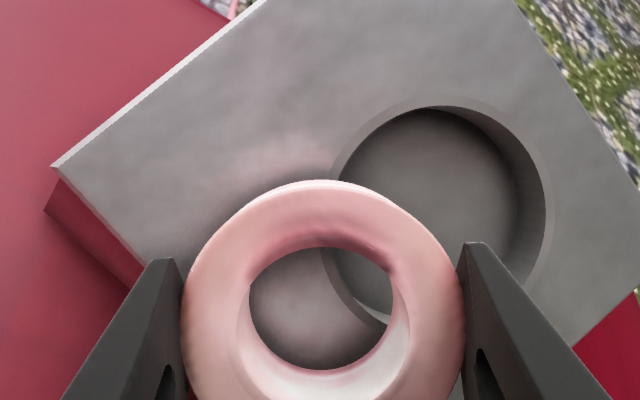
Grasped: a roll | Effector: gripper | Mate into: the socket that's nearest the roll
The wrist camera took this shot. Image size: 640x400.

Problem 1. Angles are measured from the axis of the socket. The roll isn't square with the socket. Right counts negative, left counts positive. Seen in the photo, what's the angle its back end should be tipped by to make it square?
-10.7°
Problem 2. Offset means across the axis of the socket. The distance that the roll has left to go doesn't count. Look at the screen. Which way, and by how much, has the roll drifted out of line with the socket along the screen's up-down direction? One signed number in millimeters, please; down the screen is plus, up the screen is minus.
+12.9 mm
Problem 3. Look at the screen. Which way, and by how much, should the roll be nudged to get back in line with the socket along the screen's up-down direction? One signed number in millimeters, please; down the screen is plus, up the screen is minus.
-12.9 mm
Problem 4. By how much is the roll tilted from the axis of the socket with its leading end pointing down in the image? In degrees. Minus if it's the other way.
0.9
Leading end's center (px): x=321, y=300
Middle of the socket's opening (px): x=441, y=222
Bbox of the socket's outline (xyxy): [328, 105, 545, 334]
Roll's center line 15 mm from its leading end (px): x=322, y=325
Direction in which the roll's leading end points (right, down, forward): [-0.01, -0.09, 1.00]
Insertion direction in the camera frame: [-0.20, -0.11, 0.97]
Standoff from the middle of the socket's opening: 5.6 mm
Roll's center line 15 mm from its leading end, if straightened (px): x=340, y=326
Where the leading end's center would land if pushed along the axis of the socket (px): x=315, y=292
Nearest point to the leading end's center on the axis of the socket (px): x=453, y=226
